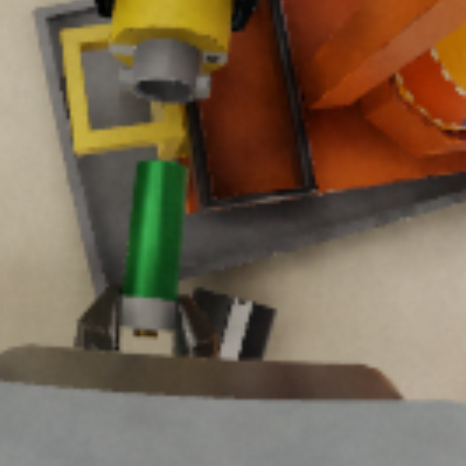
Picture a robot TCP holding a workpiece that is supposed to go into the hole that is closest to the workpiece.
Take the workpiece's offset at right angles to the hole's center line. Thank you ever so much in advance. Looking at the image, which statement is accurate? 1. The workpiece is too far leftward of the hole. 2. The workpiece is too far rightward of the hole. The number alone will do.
2
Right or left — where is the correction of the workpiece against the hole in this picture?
Left
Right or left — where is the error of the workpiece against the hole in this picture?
Right
